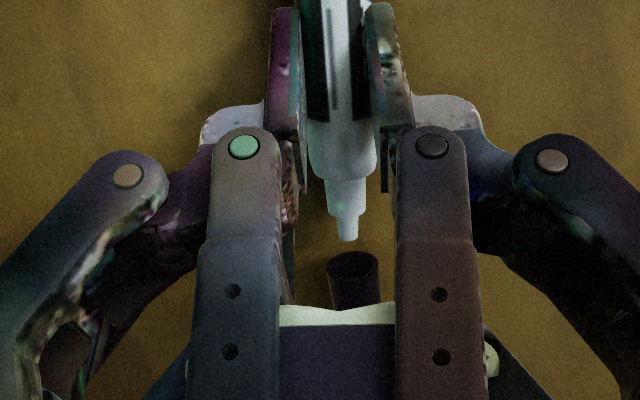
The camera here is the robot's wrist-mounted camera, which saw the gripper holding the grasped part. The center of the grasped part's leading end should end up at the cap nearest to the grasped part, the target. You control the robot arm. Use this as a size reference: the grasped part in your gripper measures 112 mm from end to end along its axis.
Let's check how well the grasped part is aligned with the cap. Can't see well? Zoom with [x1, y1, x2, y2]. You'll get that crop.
[240, 100, 450, 310]
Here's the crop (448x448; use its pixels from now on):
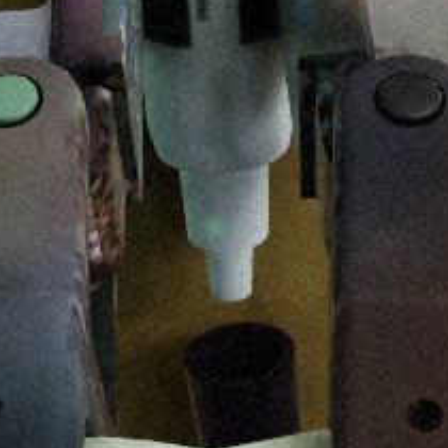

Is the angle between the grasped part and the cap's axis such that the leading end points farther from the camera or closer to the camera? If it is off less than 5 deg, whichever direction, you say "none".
none

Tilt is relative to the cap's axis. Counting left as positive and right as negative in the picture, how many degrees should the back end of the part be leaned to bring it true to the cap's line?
4°
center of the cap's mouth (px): (238, 353)
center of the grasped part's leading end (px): (231, 290)
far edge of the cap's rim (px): (235, 328)
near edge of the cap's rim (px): (242, 379)
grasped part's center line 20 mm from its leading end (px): (222, 146)
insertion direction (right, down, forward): [0.14, 0.88, 0.46]
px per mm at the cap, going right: 7.8
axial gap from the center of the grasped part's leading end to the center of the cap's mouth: 9 mm
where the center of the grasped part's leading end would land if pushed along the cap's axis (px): (240, 353)
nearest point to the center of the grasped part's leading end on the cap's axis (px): (230, 290)
